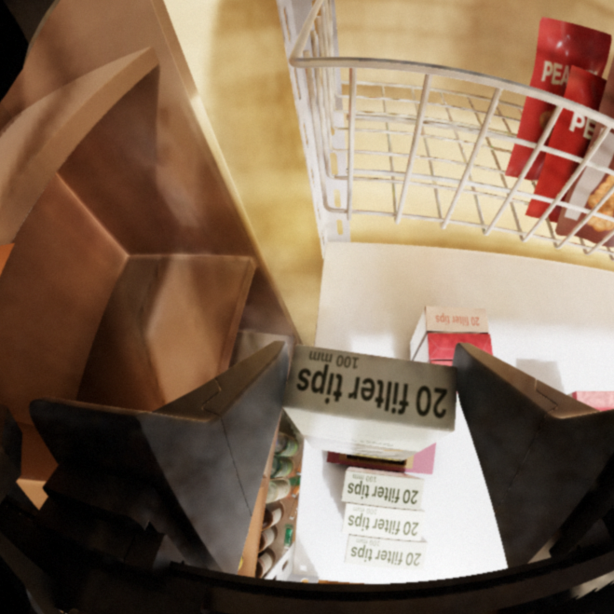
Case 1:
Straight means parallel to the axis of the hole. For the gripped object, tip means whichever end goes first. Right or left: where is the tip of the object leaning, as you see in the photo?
left

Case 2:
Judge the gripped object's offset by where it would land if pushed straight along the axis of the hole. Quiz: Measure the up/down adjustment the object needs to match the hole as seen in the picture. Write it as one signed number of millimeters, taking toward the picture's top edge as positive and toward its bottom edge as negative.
-5 mm

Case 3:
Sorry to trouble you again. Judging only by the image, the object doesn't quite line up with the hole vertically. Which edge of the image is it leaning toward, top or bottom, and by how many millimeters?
Top, 5 mm

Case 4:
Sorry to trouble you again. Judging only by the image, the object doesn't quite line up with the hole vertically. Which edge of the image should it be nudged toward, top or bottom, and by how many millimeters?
Bottom, 5 mm

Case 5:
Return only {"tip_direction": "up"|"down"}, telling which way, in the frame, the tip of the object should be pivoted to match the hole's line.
{"tip_direction": "up"}

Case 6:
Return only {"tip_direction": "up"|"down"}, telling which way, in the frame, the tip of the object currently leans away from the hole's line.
{"tip_direction": "down"}

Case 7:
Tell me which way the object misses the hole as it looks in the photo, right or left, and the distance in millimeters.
Left, 17 millimeters
